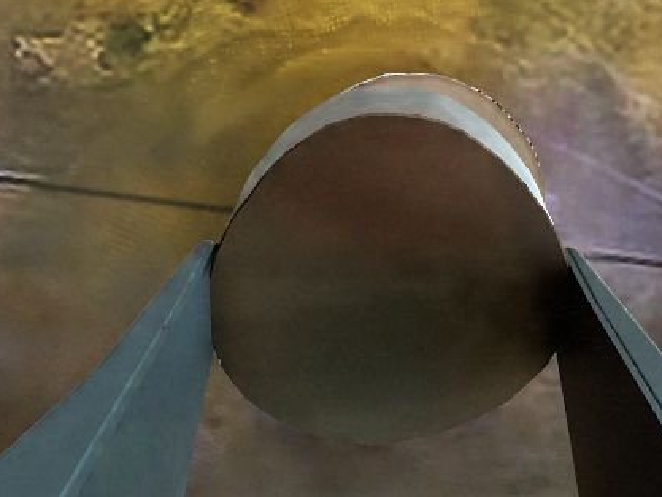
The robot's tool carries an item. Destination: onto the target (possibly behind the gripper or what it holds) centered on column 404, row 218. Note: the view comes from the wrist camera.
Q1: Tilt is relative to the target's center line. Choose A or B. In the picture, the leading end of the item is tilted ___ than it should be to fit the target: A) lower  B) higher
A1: B
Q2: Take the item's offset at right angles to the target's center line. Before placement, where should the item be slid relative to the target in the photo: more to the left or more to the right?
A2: It should be slid more to the right.
